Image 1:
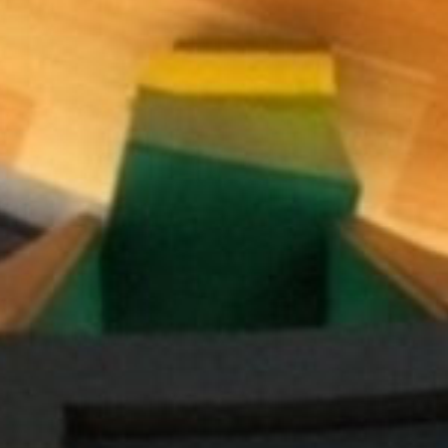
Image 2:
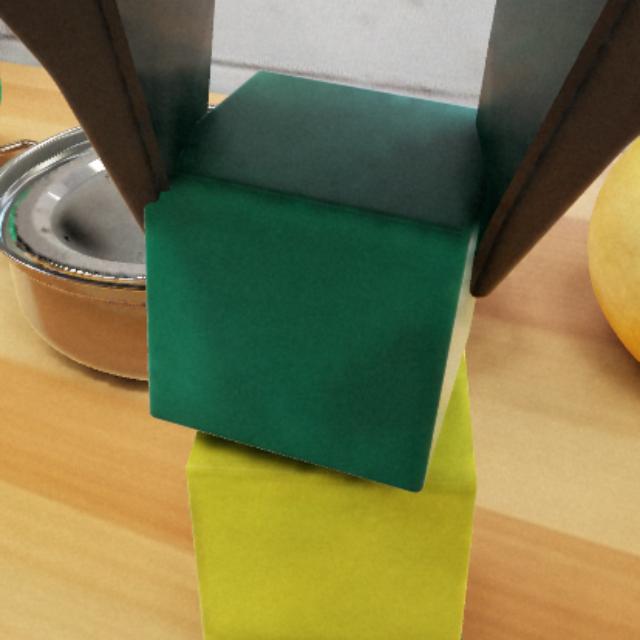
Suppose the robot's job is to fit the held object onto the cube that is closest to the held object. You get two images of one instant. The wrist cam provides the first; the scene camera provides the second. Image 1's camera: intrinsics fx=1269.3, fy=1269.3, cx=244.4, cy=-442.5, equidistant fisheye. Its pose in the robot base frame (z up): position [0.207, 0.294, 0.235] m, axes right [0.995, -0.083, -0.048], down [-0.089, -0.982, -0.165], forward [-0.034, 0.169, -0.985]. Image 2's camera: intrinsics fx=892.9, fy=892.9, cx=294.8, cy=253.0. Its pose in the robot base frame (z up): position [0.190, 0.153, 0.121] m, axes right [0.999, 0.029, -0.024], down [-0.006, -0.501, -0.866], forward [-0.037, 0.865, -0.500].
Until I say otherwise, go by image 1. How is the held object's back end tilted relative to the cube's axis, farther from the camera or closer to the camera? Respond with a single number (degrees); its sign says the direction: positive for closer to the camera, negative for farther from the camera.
+1
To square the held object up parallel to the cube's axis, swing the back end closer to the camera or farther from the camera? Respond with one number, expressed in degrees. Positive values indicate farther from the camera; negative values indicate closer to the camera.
+1
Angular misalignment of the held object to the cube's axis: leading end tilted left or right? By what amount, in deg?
5° left
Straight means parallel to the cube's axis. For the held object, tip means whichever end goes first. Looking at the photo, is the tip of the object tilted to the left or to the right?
To the left.
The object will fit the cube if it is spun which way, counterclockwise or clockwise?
counterclockwise
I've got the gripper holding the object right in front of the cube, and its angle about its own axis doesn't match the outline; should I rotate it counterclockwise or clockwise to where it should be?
Rotate it 12° counterclockwise.
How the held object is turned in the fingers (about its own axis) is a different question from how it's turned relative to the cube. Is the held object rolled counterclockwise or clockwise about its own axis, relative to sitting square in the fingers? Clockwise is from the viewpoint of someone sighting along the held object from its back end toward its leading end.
clockwise
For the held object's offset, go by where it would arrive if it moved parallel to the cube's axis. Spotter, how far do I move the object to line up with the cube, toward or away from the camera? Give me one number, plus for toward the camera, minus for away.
+1 mm
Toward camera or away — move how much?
1 mm toward the camera.
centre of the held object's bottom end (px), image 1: x=215, y=195
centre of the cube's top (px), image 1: x=230, y=190
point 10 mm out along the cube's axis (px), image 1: x=225, y=213
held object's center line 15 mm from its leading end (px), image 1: x=217, y=232
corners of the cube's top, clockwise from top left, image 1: x=125, y=90, x=335, y=93, x=333, y=283, x=128, y=278
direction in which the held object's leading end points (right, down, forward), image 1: [-0.04, 0.17, 0.99]
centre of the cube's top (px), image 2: x=338, y=384
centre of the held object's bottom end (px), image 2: x=321, y=373
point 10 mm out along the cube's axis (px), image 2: x=338, y=311
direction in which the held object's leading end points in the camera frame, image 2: [-0.06, 0.86, 0.51]
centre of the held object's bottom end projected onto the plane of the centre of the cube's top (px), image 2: x=321, y=385
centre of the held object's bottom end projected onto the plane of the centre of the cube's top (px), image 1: x=216, y=192
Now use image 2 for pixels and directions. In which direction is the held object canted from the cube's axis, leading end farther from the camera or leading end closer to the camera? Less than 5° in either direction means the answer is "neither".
neither
